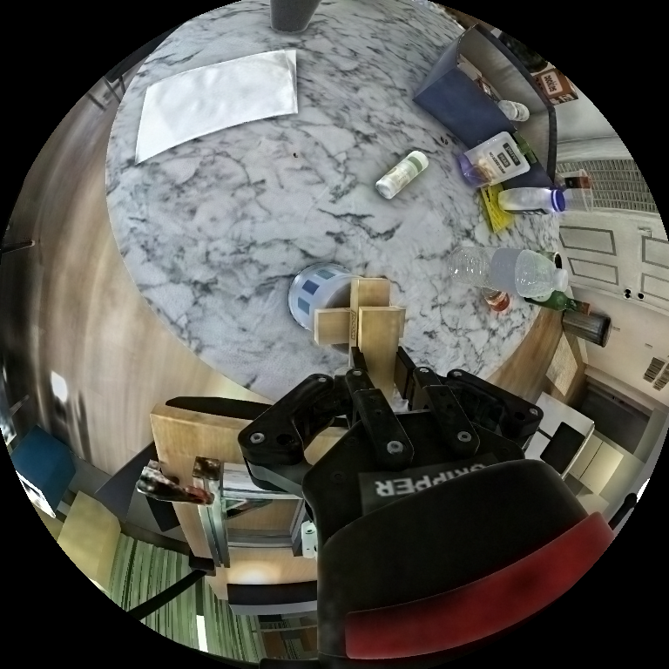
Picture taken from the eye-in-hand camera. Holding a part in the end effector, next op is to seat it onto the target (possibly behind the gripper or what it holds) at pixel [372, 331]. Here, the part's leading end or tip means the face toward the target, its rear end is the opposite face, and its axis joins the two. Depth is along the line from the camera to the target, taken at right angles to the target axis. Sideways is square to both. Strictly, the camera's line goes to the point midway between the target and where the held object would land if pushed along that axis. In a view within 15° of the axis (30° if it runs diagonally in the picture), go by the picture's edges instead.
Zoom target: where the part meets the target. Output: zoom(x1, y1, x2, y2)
zoom(290, 240, 510, 460)
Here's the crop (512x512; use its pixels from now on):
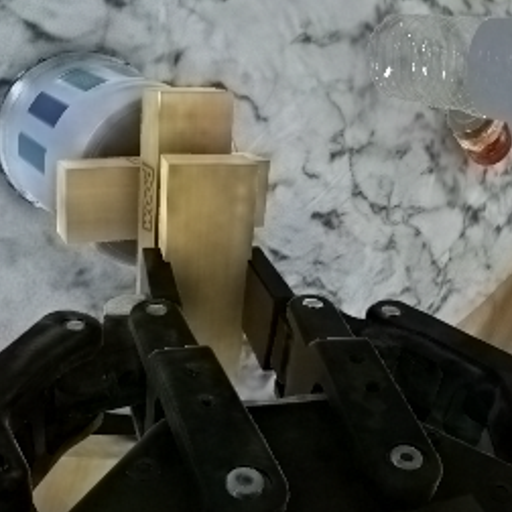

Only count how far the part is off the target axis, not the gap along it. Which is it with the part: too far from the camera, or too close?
Too far from the camera, 10.8 mm.

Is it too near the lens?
No

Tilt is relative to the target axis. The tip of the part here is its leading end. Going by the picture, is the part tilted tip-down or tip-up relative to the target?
tip-up

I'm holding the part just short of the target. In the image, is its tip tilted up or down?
Up

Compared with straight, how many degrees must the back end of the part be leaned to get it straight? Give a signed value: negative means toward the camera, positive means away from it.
+12°

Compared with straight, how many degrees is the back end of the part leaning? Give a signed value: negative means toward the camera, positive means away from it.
-12°

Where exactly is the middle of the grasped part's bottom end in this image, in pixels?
[197, 272]

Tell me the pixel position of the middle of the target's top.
[192, 211]

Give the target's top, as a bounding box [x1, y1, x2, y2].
[149, 89, 236, 324]

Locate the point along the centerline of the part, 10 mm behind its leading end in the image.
[203, 285]

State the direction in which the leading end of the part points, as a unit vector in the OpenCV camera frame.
[-0.03, -0.29, 0.96]

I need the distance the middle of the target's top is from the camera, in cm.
17.4 cm

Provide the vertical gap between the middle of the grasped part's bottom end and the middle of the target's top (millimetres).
6.9

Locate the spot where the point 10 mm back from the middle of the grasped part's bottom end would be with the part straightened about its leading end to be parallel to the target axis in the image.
[211, 285]

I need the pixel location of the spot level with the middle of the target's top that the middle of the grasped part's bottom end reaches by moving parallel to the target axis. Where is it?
[188, 264]
